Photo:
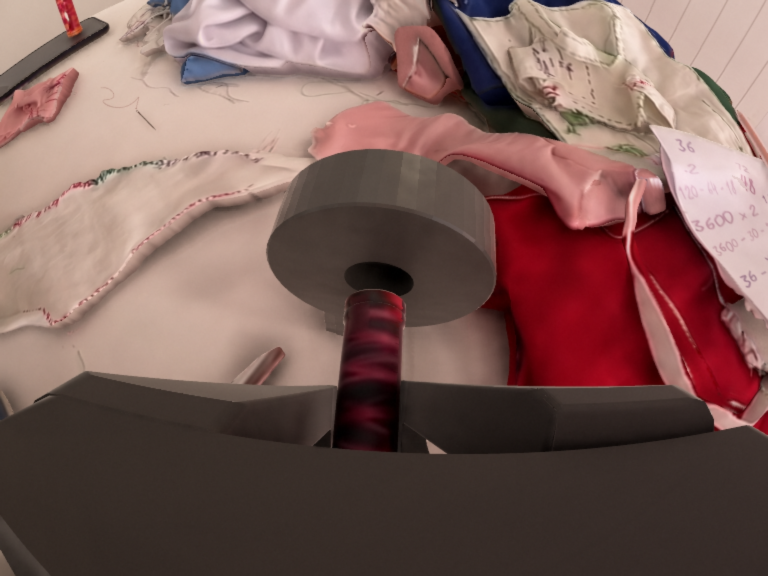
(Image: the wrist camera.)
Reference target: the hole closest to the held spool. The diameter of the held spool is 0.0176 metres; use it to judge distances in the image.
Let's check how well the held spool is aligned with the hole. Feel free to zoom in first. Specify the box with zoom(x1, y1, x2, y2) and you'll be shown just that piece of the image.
zoom(240, 210, 520, 490)
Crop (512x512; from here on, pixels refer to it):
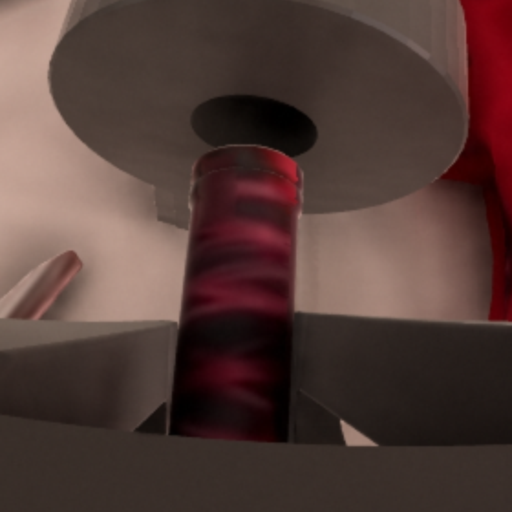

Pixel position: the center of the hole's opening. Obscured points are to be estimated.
x=253, y=129

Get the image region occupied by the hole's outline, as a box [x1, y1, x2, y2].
[190, 94, 317, 160]

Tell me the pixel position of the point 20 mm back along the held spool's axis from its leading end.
x=239, y=288

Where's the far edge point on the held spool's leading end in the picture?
x=244, y=193

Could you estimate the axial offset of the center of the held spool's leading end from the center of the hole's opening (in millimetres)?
6

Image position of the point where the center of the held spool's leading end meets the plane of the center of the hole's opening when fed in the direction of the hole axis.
x=253, y=134

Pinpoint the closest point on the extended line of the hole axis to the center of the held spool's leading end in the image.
x=248, y=164

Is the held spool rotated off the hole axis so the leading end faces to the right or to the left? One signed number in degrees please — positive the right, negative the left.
-4

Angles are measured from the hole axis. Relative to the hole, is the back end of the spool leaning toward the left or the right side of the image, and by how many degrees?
Toward the right side, 4 degrees

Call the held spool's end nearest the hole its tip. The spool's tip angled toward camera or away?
away

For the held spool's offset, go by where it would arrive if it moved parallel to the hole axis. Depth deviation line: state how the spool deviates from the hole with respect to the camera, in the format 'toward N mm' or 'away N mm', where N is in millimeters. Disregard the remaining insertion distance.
away 2 mm

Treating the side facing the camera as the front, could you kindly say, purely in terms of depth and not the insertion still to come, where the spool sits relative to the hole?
Behind it
